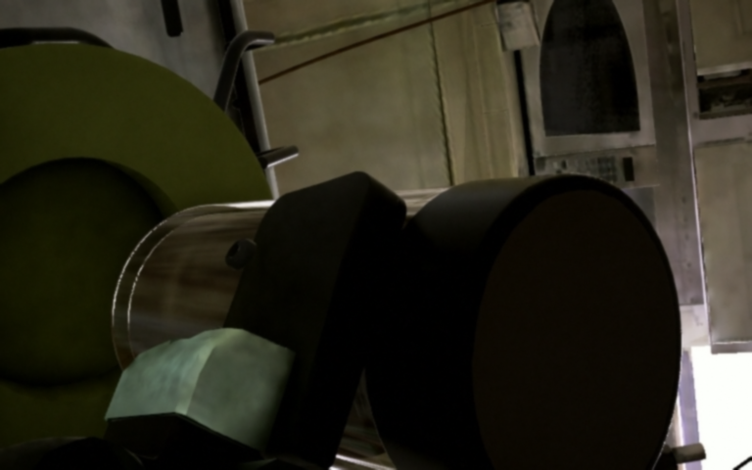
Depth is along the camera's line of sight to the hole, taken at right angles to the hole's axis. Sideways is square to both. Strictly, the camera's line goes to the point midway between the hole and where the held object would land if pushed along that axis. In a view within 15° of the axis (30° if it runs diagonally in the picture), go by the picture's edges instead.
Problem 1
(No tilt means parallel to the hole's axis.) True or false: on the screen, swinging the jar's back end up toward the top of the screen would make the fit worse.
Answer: True

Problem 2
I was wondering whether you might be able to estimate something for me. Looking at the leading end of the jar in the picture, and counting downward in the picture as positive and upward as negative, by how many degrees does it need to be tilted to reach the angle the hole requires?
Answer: -9°

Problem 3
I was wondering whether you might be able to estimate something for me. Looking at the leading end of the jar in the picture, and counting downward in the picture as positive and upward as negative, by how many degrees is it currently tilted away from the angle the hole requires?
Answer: +9°

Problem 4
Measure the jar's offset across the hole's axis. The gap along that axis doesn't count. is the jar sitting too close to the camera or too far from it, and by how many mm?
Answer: too far from the camera, 22 mm
